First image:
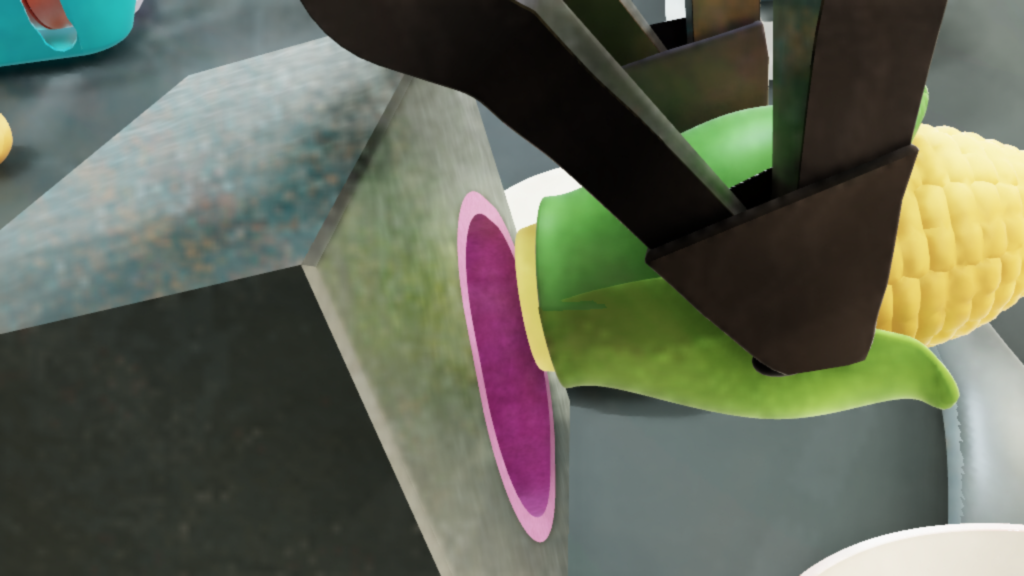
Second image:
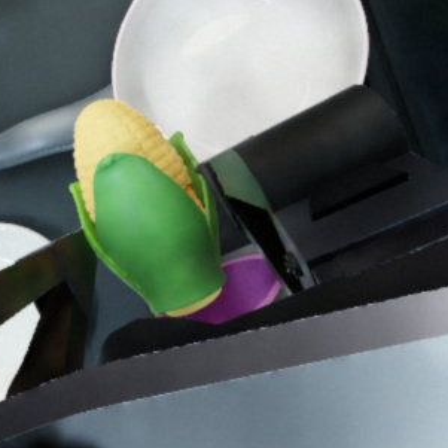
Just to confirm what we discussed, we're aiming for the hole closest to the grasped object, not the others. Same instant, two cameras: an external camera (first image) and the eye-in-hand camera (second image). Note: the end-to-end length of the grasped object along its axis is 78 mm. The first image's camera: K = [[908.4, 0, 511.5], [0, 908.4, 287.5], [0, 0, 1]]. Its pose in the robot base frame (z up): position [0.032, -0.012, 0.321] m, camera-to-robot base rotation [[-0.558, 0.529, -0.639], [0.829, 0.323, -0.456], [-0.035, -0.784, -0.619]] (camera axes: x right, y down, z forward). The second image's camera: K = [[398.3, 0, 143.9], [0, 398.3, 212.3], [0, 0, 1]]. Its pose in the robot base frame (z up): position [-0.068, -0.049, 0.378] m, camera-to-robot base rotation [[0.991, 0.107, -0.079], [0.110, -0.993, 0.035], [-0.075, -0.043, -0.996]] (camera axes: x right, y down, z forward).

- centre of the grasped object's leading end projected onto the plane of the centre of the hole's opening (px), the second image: (197, 306)
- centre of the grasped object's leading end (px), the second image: (193, 299)
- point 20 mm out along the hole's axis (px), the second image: (196, 245)
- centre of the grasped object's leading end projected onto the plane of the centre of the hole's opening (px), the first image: (510, 304)
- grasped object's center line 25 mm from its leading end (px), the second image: (163, 239)
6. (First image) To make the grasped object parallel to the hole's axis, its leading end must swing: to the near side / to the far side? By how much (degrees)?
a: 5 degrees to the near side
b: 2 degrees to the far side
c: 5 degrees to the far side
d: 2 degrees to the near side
b
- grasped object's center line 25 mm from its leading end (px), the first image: (690, 274)
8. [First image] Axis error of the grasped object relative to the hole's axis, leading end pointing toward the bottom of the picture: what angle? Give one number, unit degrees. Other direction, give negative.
-3
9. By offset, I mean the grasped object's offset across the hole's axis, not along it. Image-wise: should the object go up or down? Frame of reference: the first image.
Down
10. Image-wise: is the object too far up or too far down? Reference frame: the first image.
Too far up
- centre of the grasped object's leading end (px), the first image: (528, 300)
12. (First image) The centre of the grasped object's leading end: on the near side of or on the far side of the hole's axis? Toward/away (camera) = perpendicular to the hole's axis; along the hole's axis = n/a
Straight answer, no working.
far side
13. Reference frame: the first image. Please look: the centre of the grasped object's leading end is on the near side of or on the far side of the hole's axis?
far side
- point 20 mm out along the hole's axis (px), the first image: (646, 334)
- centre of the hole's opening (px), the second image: (219, 291)
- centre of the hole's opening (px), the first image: (514, 360)
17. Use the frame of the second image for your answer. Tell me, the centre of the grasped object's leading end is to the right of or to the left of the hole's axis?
left
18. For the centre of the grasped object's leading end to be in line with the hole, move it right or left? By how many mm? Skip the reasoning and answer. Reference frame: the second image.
right, 9.7 mm
